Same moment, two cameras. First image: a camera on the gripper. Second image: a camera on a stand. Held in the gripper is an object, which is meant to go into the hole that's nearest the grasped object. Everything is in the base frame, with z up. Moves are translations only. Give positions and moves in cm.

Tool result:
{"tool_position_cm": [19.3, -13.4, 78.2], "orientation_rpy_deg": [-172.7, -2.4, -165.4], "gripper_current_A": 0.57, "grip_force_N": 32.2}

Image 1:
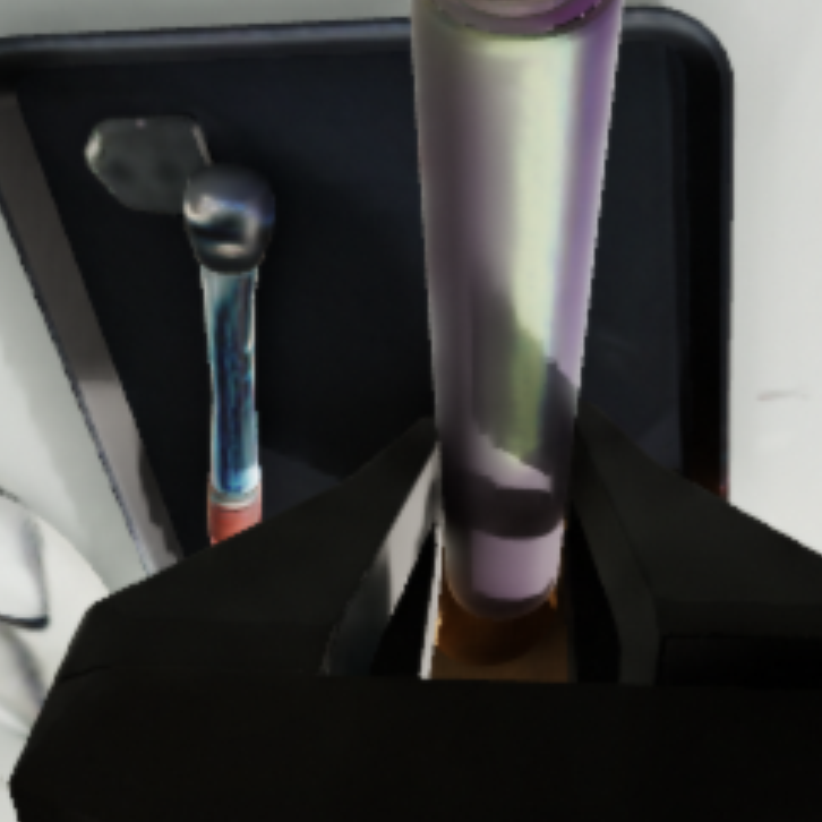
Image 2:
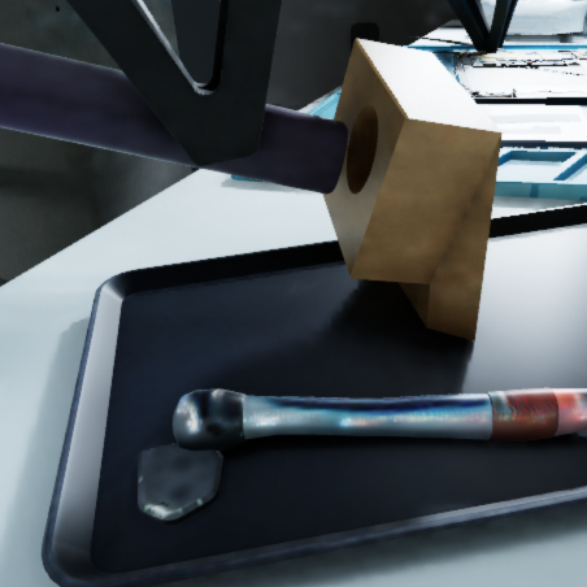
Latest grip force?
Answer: 32.2 N
